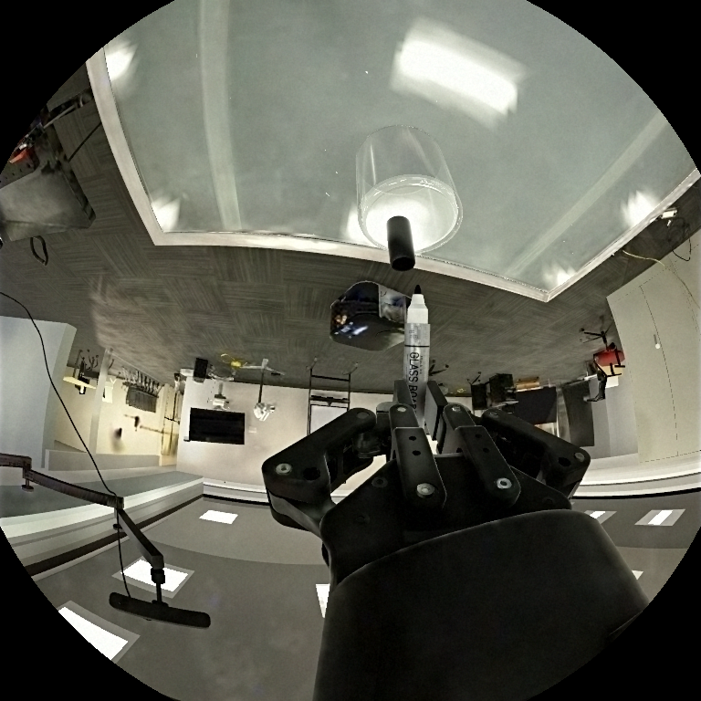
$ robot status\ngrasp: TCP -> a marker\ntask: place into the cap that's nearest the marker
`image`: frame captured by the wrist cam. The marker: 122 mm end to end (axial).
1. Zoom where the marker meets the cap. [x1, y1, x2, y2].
[360, 240, 460, 340]
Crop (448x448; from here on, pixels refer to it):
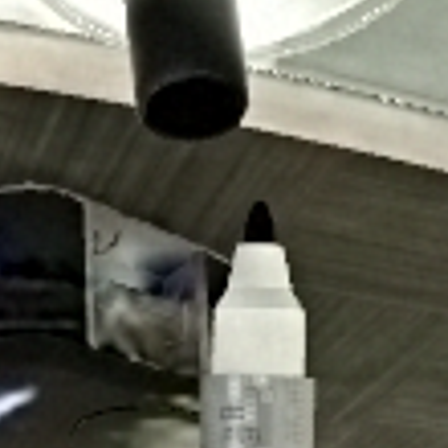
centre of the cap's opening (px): [193, 109]
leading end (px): [259, 201]
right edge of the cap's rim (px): [240, 104]
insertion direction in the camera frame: [0.02, -0.94, 0.35]
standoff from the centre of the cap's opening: 0.0139 m
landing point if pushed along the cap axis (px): [249, 121]
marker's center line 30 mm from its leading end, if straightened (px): [280, 398]

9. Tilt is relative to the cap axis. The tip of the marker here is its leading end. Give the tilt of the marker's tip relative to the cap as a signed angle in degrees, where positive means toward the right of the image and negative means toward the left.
+6°

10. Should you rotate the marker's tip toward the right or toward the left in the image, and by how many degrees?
Toward the left, 6°

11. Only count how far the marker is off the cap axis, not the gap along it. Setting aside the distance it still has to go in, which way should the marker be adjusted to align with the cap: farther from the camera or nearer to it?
Nearer

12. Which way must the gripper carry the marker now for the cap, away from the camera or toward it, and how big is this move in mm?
Toward the camera, 4.1 mm.

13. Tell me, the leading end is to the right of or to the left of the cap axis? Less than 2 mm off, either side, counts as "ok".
right

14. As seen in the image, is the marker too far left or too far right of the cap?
Too far right

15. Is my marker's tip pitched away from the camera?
No.

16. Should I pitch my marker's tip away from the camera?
Yes.
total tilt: 25°
